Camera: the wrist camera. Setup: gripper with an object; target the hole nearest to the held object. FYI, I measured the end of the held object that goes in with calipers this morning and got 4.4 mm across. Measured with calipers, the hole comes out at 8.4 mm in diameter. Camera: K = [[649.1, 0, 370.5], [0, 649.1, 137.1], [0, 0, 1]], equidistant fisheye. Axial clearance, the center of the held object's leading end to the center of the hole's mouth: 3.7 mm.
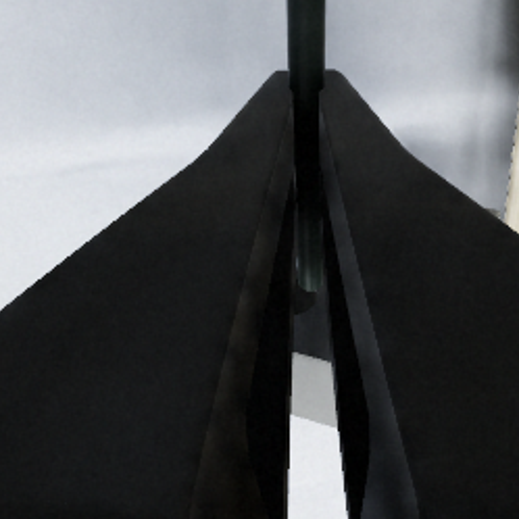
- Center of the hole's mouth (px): (294, 295)
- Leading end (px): (310, 283)
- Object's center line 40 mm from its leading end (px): (306, 93)
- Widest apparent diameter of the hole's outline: 47 px
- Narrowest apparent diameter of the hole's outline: 37 px
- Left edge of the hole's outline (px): (270, 299)
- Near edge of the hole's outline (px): (297, 314)
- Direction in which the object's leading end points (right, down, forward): [-0.05, 0.77, 0.64]
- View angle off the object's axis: 37.5°
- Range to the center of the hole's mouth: 11.6 cm
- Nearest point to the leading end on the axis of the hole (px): (291, 282)
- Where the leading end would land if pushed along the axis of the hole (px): (312, 296)
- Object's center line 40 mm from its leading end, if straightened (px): (279, 91)
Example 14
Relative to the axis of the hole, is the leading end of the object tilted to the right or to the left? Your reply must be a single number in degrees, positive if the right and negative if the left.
-4.9
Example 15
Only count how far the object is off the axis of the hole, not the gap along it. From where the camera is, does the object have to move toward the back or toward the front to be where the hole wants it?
back
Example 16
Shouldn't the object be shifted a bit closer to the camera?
No
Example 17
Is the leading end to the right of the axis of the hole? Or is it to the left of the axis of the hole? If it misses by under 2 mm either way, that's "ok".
Right
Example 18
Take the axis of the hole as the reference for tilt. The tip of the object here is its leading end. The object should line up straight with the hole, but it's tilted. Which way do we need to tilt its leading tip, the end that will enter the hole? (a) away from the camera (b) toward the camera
b
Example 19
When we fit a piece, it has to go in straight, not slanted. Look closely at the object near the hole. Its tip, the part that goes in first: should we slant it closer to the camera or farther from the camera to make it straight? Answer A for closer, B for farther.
A
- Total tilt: 5.1°
